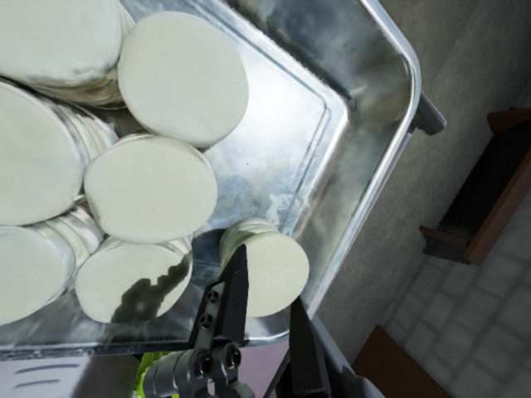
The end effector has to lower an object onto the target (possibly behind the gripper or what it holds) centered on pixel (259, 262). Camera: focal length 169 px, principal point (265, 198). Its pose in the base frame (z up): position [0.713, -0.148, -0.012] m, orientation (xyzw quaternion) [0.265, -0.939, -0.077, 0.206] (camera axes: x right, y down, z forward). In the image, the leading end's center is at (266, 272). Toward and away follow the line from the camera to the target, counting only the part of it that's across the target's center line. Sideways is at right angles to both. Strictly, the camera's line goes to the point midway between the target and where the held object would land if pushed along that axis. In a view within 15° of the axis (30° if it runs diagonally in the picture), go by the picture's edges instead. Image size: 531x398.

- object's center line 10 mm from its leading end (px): (270, 280)
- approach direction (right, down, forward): [-0.35, -0.25, 0.90]
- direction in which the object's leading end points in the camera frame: [-0.34, -0.26, 0.90]
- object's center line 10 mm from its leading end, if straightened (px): (270, 280)
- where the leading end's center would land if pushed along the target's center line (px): (254, 249)
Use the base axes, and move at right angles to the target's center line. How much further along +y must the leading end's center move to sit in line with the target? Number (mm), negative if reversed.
10.6
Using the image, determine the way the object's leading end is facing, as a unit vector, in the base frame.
[0.00, -0.01, -1.00]
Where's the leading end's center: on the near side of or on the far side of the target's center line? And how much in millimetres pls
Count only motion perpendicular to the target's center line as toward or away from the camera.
near side, 17.3 mm
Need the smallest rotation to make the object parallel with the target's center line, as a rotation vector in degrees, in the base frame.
[0, 0, 0]
